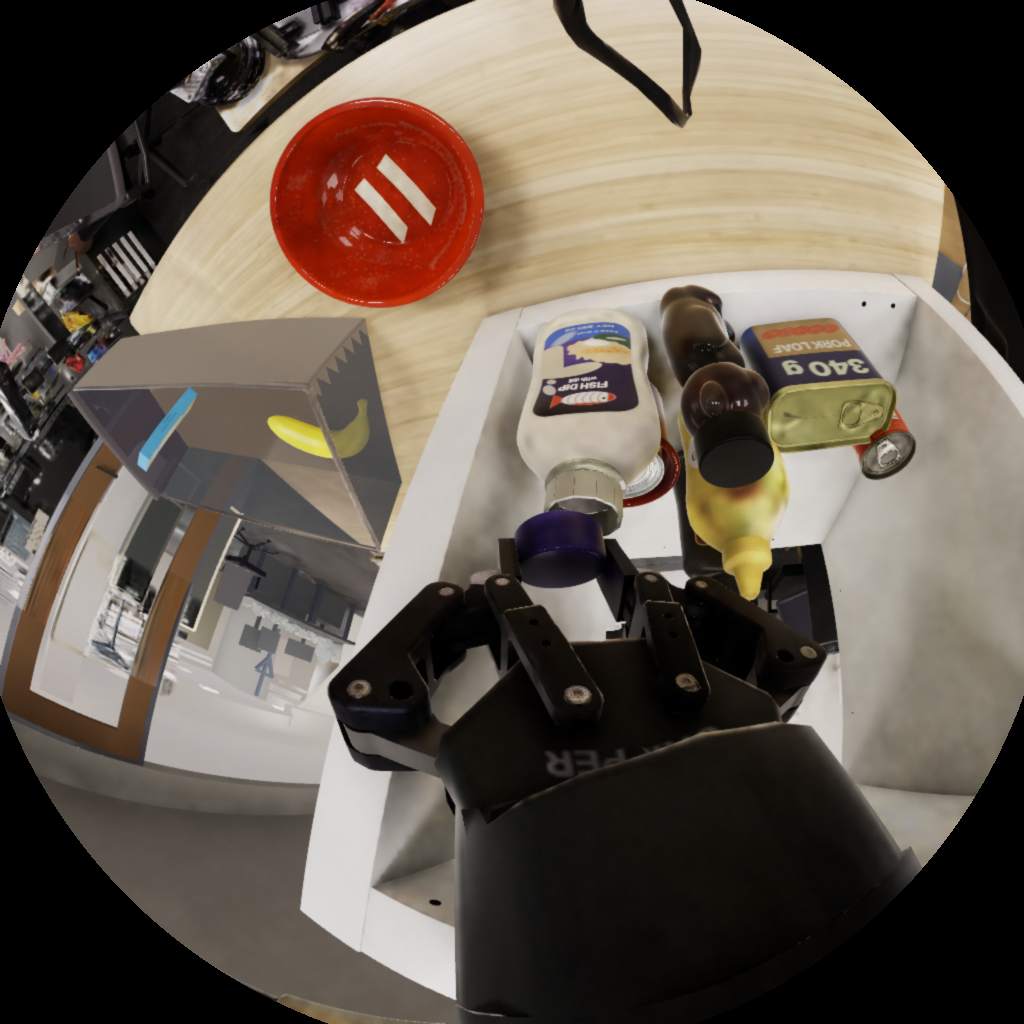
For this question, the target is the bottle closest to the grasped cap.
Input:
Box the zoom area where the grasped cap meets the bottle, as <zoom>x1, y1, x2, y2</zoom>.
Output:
<zoom>430, 440, 670, 680</zoom>
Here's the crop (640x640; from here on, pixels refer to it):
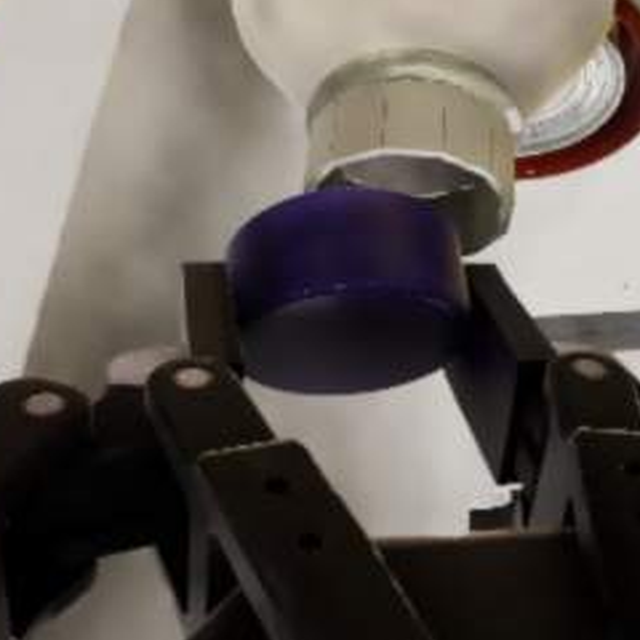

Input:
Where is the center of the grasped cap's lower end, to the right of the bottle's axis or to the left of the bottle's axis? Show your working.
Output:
Leading end at (339, 255), bottle at (407, 211)
Gap along the axis ≈ 7.2 mm
Pushed straight on, it lands at (344, 218)
Its miss has a component of 62.4 px to the left
Scale that way ≈ 5.83 px/mm
Offset = 62.4 / 5.83 = 10.7 mm
Answer: Left

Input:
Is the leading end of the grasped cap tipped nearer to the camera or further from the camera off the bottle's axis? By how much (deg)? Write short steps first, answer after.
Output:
If it were straight, the grasped cap would be seen about 61° from end-on
It's seen about 60° from end-on
Its back end leans 61 - 60 = 1° nearer to the camera, so its leading end points further from the camera
Answer: Further, 1°

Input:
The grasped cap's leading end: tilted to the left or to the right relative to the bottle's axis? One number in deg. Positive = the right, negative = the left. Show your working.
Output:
Leading end at (339, 255)
10 mm back along its center line: (345, 307)
If it were straight, that would be at (333, 307)
The difference has a component of 11.5 px to the right
At about 6.07 px/mm, that's 11.5 / 6.07 = 1.9 mm
Its back end leans asin(1.9 / 10) = 11° that way, so its leading end points to the left
Answer: -11

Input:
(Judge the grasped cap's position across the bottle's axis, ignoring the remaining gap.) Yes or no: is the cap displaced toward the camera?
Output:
No

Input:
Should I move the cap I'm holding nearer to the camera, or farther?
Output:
I should move it nearer.
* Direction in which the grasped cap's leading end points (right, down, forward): [-0.03, -0.83, 0.56]
